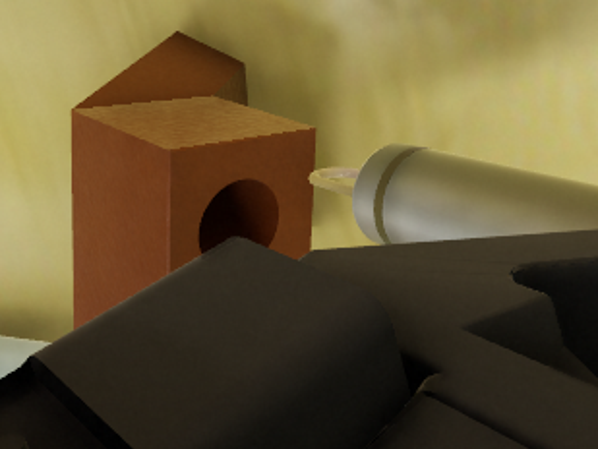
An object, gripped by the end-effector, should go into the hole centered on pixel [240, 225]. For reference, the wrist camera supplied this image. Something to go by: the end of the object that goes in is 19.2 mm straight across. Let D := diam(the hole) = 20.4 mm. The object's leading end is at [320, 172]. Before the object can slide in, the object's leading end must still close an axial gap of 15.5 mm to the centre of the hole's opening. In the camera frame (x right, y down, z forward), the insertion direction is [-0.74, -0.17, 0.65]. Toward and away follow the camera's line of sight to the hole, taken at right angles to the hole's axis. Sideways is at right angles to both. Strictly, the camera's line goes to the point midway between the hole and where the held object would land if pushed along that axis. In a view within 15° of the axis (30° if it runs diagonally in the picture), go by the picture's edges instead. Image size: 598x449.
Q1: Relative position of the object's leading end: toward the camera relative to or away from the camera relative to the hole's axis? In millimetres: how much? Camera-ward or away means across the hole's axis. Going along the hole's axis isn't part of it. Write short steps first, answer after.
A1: Leading end at [320, 172], hole at [240, 225]
Gap along the axis ≈ 15.5 mm
Pushed straight in, it lands at [274, 155]
Its miss has a component of 2.5 px away from the camera
Scale that way ≈ 3.59 px/mm
Offset = 2.5 / 3.59 = 0.7 mm
=> away, 0.7 mm
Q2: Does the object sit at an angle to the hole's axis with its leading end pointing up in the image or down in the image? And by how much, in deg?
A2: down, 2 degrees
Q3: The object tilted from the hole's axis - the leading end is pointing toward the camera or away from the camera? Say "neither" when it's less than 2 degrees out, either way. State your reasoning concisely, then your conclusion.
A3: Leading end at [320, 172]
50 mm back along its center line: [511, 227]
If it were straight, that would be at [520, 245]
The difference has a component of 14.2 px toward the camera
At about 3.31 px/mm, that's 14.2 / 3.31 = 4.3 mm
Its rear end leans asin(4.3 / 50) = 5° that way, so its leading end points away from the camera
=> away
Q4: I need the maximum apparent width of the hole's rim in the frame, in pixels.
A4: 98 px
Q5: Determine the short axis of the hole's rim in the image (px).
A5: 73 px
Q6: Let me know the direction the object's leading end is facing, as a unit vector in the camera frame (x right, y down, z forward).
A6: [-0.70, -0.11, 0.71]
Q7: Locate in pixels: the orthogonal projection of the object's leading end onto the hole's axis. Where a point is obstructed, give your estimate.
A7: [285, 246]
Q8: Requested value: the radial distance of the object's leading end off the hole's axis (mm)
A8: 16.4 mm
